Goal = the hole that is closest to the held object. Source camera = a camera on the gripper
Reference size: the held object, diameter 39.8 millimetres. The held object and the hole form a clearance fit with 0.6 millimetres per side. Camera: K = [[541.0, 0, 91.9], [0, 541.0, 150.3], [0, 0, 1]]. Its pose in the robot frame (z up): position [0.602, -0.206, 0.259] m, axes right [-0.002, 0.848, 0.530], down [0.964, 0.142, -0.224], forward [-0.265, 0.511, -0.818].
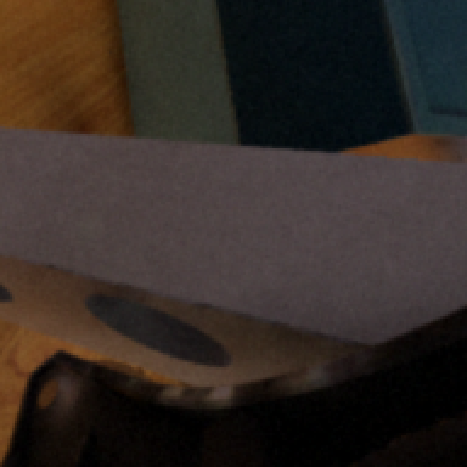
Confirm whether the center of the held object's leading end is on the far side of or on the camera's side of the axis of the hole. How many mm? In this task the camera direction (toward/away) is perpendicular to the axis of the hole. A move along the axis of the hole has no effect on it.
Can't tell exactly from this view: somewhere between 1 mm to the far side and 12 mm to the far side. I'd look again from closer, or from another side.
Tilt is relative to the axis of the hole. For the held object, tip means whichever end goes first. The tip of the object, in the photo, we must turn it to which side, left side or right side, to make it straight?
left
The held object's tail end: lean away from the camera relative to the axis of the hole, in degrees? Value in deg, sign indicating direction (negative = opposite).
+4
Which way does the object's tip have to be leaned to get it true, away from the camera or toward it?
Away
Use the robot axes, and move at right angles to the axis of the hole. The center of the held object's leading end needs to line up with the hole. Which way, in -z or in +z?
+z
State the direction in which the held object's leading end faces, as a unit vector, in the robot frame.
[-0.84, 0.52, 0.14]
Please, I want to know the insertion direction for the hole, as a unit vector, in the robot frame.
[-0.89, 0.46, 0.00]
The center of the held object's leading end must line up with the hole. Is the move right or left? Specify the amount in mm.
Right, 1 mm
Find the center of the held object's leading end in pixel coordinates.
(139, 370)
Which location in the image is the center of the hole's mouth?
(155, 332)
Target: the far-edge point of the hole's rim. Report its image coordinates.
(149, 348)
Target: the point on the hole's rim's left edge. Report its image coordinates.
(84, 302)
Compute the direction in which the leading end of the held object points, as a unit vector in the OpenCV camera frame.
[0.52, -0.77, 0.37]
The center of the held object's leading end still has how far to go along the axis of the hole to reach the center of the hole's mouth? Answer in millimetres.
10 mm
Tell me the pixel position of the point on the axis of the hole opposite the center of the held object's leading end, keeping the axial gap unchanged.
(142, 368)
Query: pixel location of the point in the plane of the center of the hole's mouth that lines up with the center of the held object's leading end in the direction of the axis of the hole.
(152, 334)
